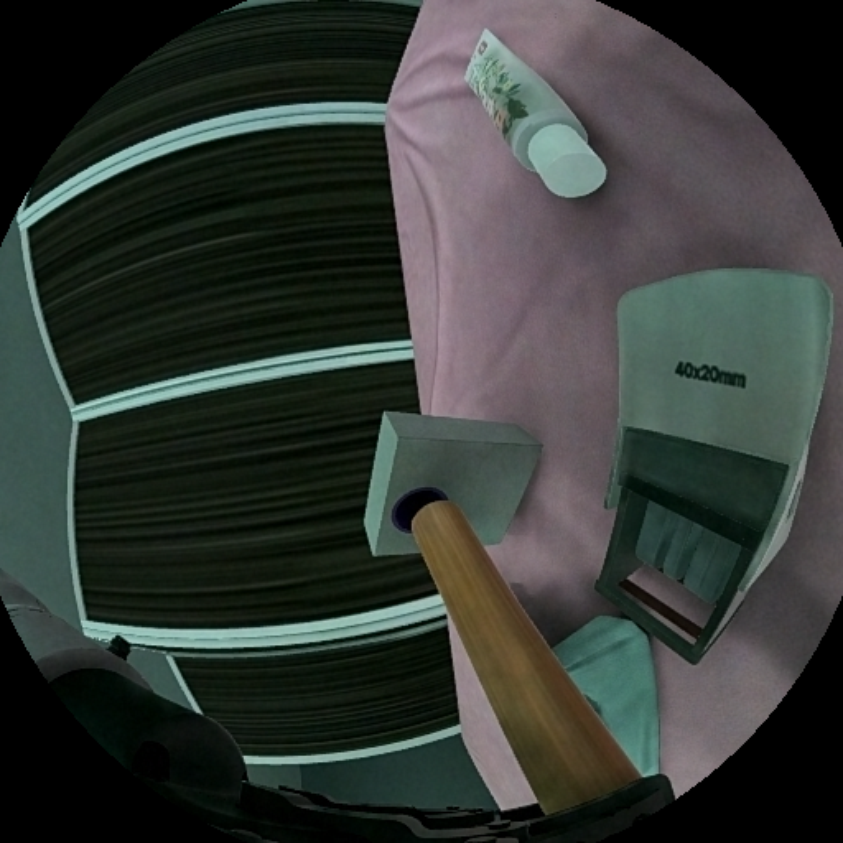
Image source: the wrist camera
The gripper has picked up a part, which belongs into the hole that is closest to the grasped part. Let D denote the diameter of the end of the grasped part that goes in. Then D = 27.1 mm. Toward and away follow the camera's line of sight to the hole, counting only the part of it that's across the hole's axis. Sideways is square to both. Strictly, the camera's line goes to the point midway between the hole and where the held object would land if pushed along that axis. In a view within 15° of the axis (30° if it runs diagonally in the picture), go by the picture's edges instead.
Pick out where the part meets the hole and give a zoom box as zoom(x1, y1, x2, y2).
zoom(290, 410, 580, 700)
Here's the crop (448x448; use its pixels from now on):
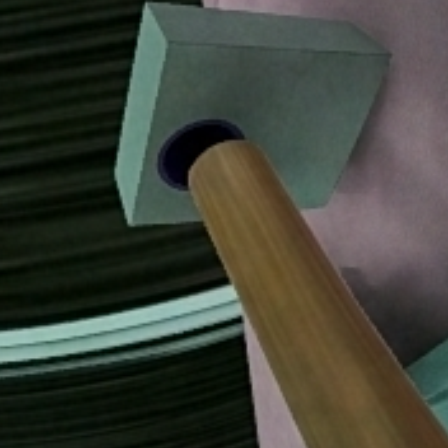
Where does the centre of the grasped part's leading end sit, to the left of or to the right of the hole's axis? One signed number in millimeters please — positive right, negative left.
5
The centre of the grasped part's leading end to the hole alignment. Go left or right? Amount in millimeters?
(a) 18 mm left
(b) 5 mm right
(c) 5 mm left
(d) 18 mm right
c
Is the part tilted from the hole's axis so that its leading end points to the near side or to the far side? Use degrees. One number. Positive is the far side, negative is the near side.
1
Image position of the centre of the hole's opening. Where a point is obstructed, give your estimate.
(202, 156)
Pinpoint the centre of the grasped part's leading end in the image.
(226, 169)
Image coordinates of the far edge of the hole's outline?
(215, 180)
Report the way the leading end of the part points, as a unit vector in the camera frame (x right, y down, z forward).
[-0.29, -0.40, 0.87]
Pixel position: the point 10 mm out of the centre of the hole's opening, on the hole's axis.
(211, 175)
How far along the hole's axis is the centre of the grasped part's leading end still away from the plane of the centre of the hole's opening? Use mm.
12 mm
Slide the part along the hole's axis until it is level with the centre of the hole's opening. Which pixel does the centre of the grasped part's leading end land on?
(214, 146)
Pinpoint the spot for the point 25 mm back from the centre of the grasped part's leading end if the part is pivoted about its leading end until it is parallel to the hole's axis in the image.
(255, 223)
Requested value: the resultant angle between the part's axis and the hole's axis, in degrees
1
